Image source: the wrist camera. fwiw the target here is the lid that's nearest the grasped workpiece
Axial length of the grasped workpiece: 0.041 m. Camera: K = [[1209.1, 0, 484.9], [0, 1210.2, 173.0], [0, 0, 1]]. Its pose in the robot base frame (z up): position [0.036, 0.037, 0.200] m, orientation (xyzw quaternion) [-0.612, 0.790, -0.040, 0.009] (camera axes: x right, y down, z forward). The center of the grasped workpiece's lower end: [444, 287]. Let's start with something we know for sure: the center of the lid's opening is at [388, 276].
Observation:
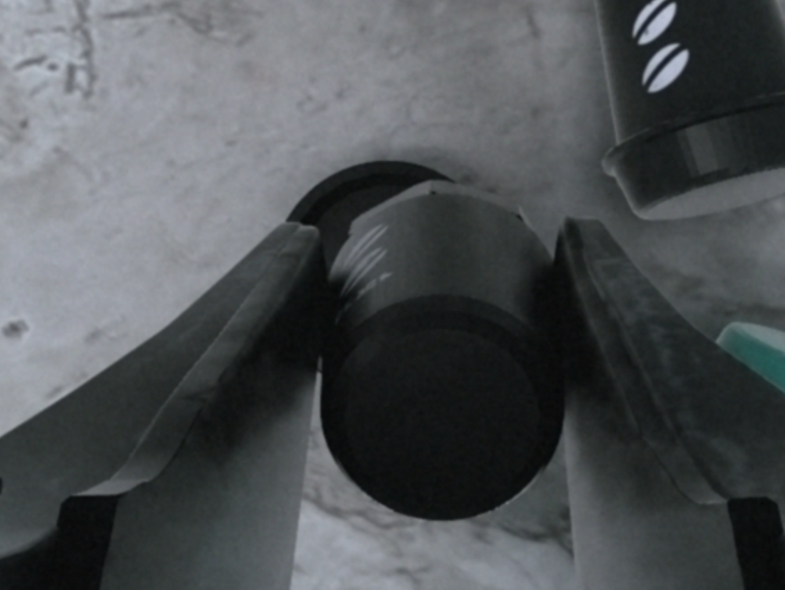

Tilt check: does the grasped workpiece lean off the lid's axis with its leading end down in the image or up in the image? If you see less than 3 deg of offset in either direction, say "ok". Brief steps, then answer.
Leading end at [444, 287]
30 mm back along its center line: [443, 376]
If it were straight, that would be at [445, 292]
The difference has a component of 84.8 px down in the image
At about 9.07 px/mm, that's 84.8 / 9.07 = 9.3 mm
Its rear end leans asin(9.3 / 30) = 18° that way, so its leading end points up in the image
So: Up

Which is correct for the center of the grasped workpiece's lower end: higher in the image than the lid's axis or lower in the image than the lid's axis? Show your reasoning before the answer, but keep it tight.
Leading end at [444, 287], lid at [388, 276]
Gap along the axis ≈ 25.1 mm
Pushed straight in, it lands at [444, 284]
Its miss has a component of 7.3 px down in the image
Scale that way ≈ 6.44 px/mm
Offset = 7.3 / 6.44 = 1.1 mm
So: Lower

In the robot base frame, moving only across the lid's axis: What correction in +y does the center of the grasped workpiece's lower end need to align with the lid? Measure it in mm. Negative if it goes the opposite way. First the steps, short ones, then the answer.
Move right ≈ -8.8 mm, along [-0.25, -0.97, 0.00]
Move down in the image ≈ -1.1 mm, along [-0.97, 0.25, 0.00]
y: -8.8 × -0.97 + -1.1 × 0.25 = 8.3 mm
So: +8.3

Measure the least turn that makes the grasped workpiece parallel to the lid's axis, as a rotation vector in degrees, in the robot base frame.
[5, 17, 0]

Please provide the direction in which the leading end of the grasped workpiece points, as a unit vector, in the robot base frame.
[0.30, -0.09, -0.95]

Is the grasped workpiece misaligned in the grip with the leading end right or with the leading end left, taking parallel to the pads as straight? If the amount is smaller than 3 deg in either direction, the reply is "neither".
neither

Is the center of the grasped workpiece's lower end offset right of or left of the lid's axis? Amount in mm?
Right, 8.8 mm

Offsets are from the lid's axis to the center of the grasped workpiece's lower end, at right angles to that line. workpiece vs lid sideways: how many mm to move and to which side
8.8 mm, left

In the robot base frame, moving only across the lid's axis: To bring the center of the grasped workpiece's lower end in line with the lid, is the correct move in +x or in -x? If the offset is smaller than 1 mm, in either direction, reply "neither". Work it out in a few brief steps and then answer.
Move right ≈ -8.8 mm, along [-0.25, -0.97, 0.00]
Move down in the image ≈ -1.1 mm, along [-0.97, 0.25, 0.00]
x: -8.8 × -0.25 + -1.1 × -0.97 = 3.3 mm
So: +x

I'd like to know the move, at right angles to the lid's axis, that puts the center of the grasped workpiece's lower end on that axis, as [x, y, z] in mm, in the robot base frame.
[3.3, 8.2, 0.0]

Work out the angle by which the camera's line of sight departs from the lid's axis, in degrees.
3 deg

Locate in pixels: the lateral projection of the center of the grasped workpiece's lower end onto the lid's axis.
[379, 278]
